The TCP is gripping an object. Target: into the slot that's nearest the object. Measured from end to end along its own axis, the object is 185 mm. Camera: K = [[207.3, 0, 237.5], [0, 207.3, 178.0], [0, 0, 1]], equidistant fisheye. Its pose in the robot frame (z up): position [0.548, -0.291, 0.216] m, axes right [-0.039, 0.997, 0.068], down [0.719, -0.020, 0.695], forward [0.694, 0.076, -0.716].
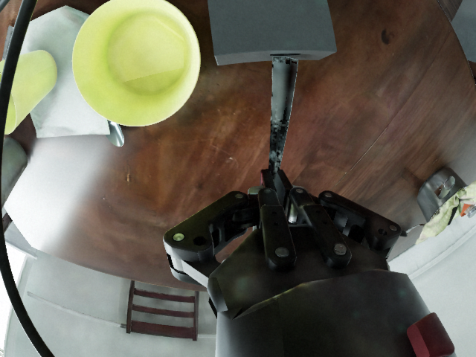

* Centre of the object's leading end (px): (285, 56)
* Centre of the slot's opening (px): (285, 54)
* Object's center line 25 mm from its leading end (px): (282, 91)
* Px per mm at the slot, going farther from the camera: 0.3
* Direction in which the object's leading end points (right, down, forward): [0.03, -0.86, -0.50]
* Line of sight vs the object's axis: 86°
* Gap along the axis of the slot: 1.8 mm
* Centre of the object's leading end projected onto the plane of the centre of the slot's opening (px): (285, 54)
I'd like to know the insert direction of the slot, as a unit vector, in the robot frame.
[-0.90, -0.13, -0.42]
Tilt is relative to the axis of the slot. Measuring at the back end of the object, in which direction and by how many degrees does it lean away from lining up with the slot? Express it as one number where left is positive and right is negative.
+11°
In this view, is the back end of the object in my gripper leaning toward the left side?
Yes
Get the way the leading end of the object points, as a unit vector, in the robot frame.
[-0.97, 0.01, -0.24]
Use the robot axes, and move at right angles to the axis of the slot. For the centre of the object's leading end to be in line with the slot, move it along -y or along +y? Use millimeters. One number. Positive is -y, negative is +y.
-0.5
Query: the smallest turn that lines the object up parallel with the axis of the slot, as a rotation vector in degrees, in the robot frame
[-2, -11, 8]
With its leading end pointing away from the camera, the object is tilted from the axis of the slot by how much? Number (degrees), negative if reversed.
-8
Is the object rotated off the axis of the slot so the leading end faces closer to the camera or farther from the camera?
Closer
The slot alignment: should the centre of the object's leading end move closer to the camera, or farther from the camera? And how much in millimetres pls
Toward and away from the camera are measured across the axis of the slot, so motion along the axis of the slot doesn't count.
Hard to tell from this view: probably between 4.0 mm closer and 10.0 mm farther. I'd look again from closer, or from another side.
